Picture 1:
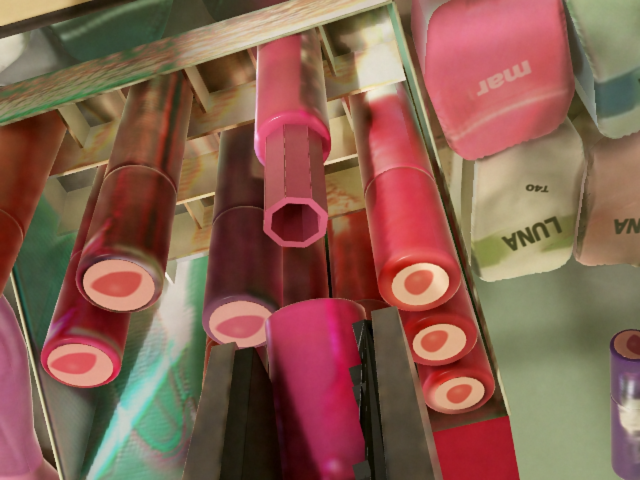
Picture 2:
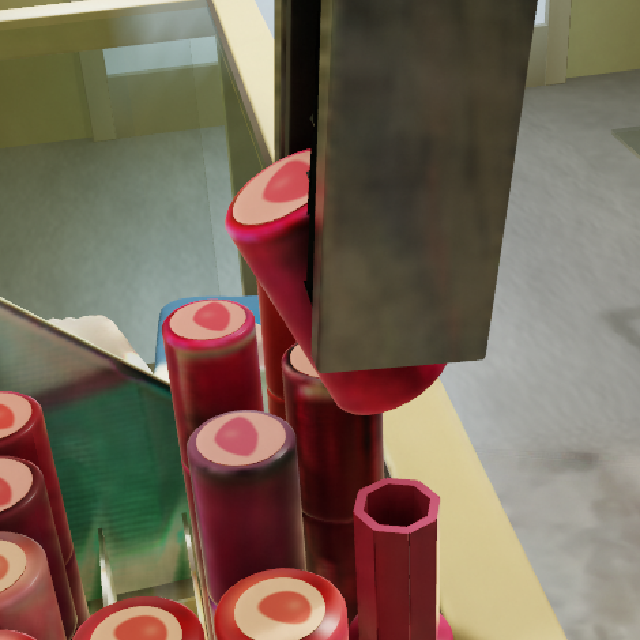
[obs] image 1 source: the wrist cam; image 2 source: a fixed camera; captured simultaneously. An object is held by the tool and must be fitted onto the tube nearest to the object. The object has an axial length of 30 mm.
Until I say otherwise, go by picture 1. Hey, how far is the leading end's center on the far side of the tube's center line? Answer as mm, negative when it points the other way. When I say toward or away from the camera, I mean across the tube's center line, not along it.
0.3

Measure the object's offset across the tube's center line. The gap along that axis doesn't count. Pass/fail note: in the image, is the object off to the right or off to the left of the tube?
Off to the right

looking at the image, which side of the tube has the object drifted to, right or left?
right

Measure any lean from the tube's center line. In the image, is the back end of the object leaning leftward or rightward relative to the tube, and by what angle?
Rightward, 5°

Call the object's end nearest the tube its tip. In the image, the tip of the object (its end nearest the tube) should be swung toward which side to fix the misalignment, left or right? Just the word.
right

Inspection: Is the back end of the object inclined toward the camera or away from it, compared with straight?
The back end is inclined 23° away from the camera.

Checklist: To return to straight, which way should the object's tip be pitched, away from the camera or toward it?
The tip should be pitched 23° away from the camera.
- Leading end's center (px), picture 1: (314, 317)
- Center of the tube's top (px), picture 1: (295, 223)
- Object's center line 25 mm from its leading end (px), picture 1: (337, 469)
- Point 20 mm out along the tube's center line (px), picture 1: (298, 295)
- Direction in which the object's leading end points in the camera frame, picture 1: [-0.14, -0.88, 0.45]
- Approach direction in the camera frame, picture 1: [-0.05, -0.64, 0.77]
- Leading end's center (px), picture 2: (391, 370)
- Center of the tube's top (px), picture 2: (396, 504)
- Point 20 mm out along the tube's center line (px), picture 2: (394, 390)
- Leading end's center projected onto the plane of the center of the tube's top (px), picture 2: (394, 516)
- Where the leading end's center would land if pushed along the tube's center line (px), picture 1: (309, 223)

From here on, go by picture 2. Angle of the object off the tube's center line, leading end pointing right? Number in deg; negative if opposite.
23
